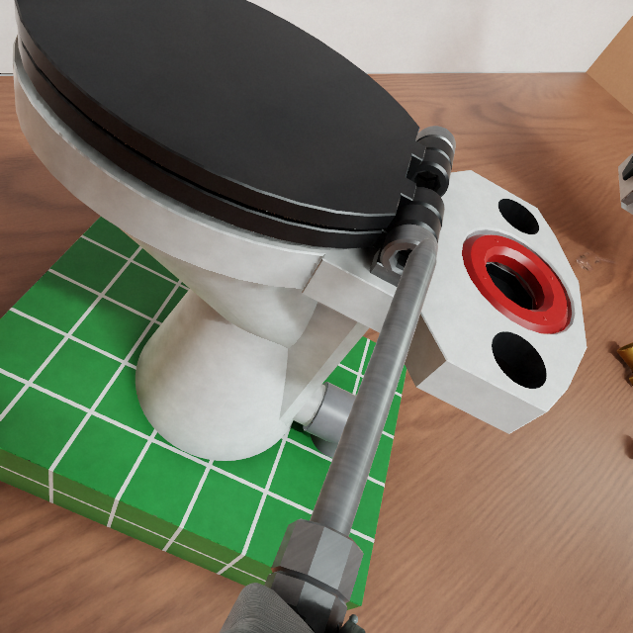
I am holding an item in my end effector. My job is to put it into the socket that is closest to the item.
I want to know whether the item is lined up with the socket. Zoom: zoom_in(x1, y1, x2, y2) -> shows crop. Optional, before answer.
zoom_in(310, 60, 580, 330)
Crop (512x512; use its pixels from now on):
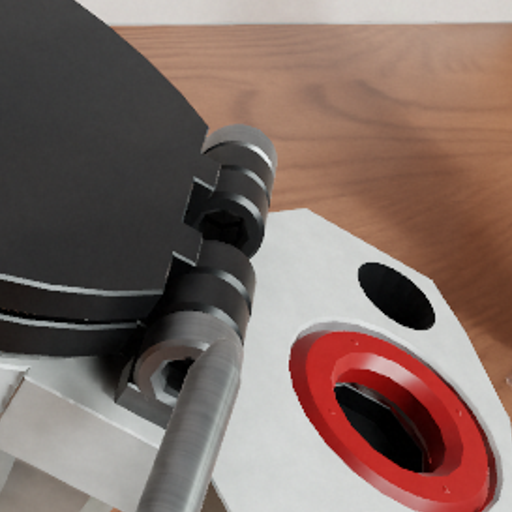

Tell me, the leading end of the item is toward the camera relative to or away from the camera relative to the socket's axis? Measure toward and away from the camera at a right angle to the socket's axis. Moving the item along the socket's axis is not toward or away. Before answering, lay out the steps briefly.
Leading end at (226, 344), socket at (219, 233)
Gap along the axis ≈ 38.3 mm
Pushed straight in, it lands at (258, 180)
Its miss has a component of 58.6 px toward the camera
Scale that way ≈ 6.31 px/mm
Offset = 58.6 / 6.31 = 9.3 mm
=> Toward

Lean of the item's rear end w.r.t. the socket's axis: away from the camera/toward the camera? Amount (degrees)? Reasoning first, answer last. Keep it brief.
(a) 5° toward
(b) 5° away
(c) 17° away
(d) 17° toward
If it were straight, the item would be seen about 37° from end-on
It's seen about 42° from end-on
Its rear end leans 42 - 37 = 5° away from the camera, so its leading end points toward the camera
=> b
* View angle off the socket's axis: 31°
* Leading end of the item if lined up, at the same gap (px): (180, 398)
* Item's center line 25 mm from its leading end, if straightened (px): (195, 499)
